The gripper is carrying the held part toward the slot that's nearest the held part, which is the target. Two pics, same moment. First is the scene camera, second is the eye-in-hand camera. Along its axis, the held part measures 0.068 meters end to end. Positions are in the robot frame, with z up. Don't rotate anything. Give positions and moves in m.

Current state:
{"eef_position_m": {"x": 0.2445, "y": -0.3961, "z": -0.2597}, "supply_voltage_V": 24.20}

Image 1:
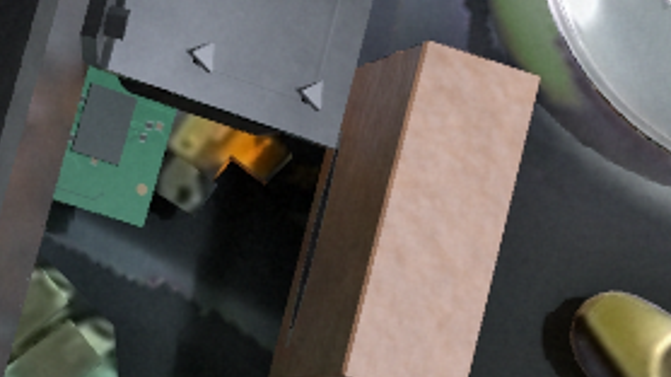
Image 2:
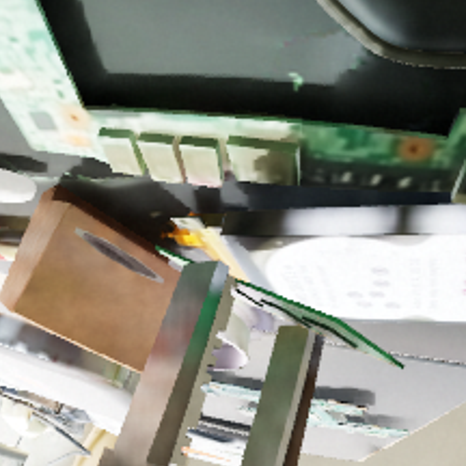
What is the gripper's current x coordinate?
0.2445
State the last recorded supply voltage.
24.20 V
